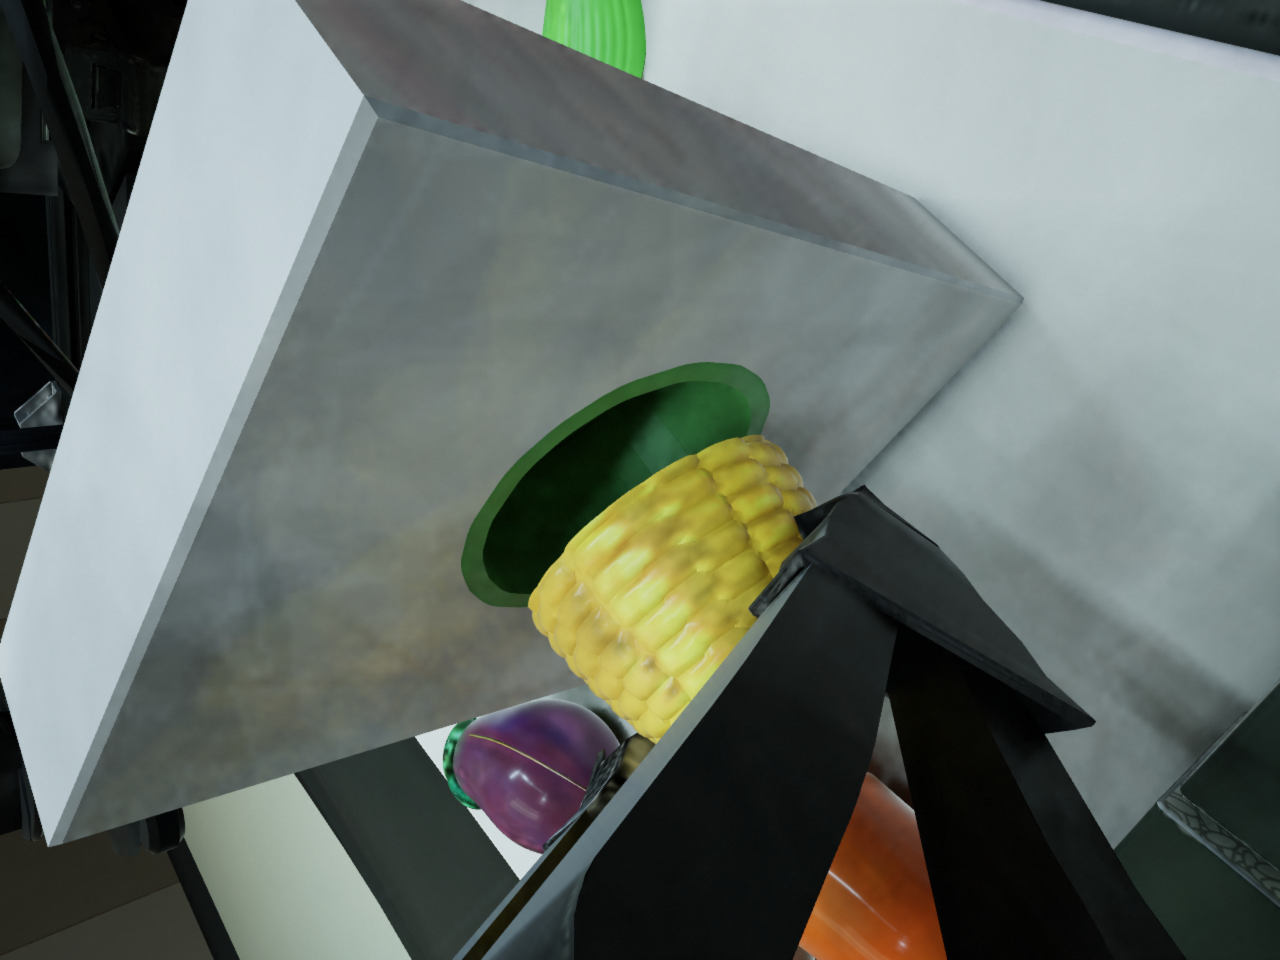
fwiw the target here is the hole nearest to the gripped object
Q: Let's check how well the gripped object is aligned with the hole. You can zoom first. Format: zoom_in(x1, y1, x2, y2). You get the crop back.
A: zoom_in(320, 230, 870, 780)
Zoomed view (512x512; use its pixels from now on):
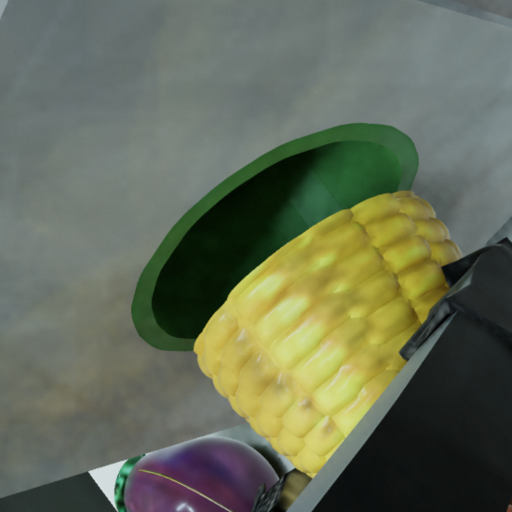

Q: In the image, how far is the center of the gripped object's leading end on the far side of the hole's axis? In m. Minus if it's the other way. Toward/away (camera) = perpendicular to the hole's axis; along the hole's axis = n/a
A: 0.004

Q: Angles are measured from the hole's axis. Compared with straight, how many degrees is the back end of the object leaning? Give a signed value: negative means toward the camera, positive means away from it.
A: +5.5°

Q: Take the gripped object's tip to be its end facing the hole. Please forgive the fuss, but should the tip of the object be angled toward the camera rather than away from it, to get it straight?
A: No
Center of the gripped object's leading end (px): [310, 282]
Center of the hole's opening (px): [279, 247]
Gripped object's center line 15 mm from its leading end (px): [371, 367]
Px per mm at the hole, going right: 7.0
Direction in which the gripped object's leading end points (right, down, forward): [-0.56, -0.76, 0.33]
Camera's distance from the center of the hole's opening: 12.0 cm

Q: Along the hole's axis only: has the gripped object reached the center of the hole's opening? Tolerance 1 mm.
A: No
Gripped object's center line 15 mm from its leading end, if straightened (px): [369, 366]
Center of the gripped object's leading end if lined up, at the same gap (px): [299, 276]
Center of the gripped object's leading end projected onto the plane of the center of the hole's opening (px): [290, 254]
